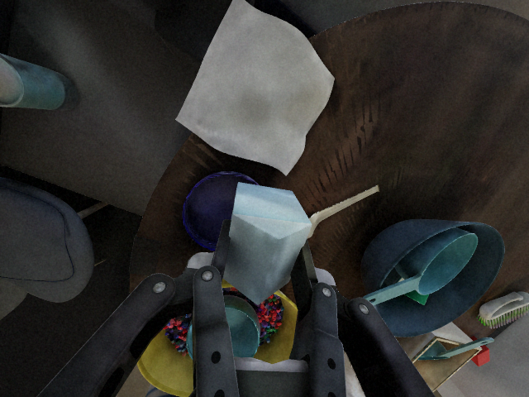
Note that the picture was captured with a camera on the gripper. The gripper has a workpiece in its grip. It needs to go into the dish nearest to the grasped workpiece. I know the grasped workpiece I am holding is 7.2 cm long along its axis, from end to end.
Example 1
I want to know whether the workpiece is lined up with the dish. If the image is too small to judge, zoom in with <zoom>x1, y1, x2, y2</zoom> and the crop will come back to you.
<zoom>140, 80, 360, 300</zoom>
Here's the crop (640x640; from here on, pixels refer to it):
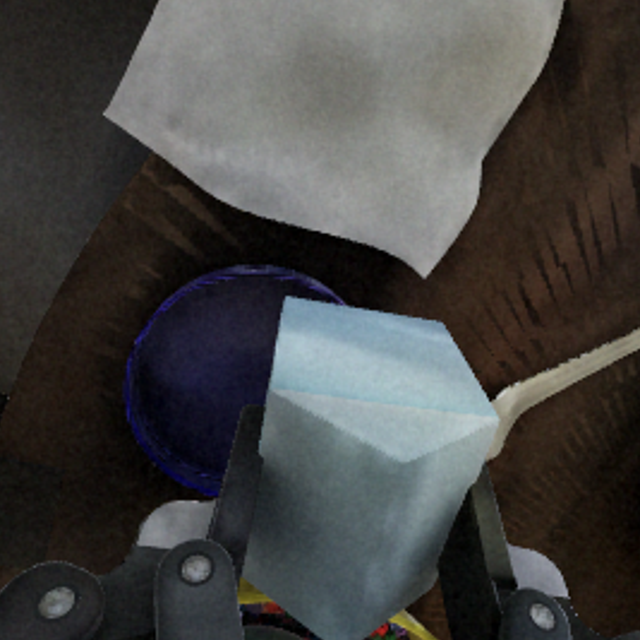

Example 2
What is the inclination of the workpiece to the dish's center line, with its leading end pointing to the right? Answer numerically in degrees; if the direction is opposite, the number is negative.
+4

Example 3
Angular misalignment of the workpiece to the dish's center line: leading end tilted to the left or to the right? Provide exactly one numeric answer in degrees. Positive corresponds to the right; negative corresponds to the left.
+4

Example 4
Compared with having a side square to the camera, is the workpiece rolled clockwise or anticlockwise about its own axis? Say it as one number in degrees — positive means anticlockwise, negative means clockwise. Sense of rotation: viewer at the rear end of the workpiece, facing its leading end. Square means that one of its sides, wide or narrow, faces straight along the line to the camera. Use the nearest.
-20

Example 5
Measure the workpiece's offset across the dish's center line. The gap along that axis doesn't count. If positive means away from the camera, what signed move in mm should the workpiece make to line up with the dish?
+14.4 mm

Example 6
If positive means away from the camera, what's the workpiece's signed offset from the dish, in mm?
-14.4 mm

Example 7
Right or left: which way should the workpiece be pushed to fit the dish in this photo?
It should be pushed to the left.

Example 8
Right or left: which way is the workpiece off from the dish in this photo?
It's off to the right.

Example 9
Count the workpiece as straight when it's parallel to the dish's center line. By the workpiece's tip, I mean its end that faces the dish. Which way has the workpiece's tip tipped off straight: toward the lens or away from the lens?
Toward the lens, by 4°.

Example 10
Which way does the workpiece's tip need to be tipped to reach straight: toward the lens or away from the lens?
Away from the lens, by 4°.

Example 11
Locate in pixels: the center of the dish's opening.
(256, 395)

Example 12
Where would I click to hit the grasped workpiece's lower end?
(347, 382)

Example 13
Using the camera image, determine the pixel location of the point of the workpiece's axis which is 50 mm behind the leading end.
(365, 492)

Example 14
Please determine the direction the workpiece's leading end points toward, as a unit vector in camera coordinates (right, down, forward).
[-0.10, -0.43, 0.90]

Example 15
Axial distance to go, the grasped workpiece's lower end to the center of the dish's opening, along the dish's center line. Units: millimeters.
29.9 mm

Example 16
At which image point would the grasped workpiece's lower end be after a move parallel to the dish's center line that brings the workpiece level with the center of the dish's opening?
(335, 348)
